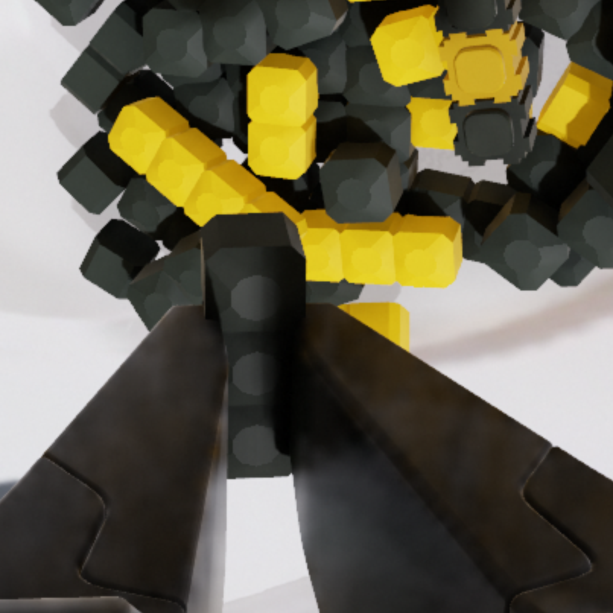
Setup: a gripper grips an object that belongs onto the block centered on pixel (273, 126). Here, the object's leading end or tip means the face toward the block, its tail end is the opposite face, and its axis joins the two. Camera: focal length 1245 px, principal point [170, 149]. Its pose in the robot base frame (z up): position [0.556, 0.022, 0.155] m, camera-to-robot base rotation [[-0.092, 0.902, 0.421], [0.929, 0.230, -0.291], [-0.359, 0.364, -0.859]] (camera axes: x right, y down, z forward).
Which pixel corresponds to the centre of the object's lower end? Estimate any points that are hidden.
[248, 328]

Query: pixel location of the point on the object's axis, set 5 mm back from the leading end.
[253, 358]

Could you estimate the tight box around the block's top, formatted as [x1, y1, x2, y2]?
[244, 69, 304, 182]

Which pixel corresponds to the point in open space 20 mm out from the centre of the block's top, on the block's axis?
[221, 189]

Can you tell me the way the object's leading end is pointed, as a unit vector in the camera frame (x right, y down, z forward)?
[-0.03, -0.38, 0.92]

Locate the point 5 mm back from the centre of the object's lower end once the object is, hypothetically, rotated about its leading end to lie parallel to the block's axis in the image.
[231, 356]

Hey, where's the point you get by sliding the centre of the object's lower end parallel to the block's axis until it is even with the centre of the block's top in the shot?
[359, 151]

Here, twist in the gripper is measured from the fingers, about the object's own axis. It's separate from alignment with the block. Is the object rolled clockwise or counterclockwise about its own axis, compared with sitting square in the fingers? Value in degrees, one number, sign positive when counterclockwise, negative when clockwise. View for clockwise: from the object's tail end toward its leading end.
1

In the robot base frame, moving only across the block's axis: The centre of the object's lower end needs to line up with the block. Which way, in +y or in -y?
-y

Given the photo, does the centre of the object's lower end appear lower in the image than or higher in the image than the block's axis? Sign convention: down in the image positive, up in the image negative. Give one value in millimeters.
2

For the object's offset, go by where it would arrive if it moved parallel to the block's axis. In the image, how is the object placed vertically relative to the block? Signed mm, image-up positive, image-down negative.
-2 mm

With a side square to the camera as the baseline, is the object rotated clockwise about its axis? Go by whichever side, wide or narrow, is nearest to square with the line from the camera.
yes

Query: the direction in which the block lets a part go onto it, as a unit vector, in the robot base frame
[0.00, 0.00, -1.00]

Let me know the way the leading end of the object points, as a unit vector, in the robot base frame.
[0.04, -0.38, -0.92]

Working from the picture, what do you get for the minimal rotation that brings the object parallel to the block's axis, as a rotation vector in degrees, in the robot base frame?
[23, 3, 0]
